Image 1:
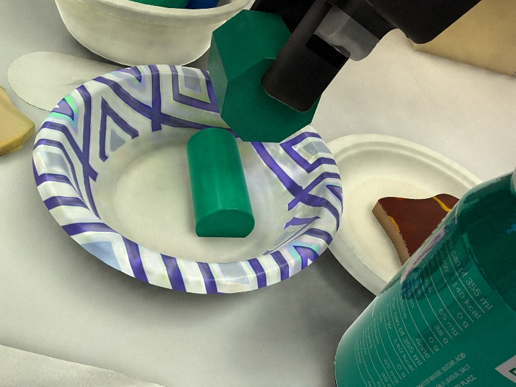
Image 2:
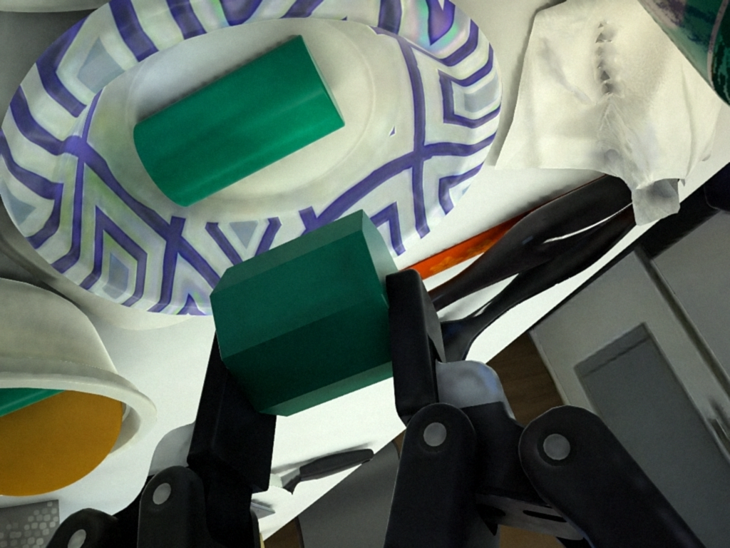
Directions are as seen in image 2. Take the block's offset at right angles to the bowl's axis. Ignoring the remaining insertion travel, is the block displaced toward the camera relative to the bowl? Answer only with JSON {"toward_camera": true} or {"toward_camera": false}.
{"toward_camera": true}
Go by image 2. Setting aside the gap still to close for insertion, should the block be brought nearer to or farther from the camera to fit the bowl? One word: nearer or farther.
farther
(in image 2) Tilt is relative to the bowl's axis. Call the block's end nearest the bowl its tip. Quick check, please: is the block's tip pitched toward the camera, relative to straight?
Yes
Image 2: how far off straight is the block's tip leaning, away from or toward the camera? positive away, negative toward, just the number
-3°
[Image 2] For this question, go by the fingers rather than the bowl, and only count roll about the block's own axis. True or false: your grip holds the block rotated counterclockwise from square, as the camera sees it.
False
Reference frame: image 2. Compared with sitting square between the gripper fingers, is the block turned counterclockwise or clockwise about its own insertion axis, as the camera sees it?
Clockwise
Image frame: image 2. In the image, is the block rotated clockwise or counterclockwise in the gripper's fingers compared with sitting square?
clockwise
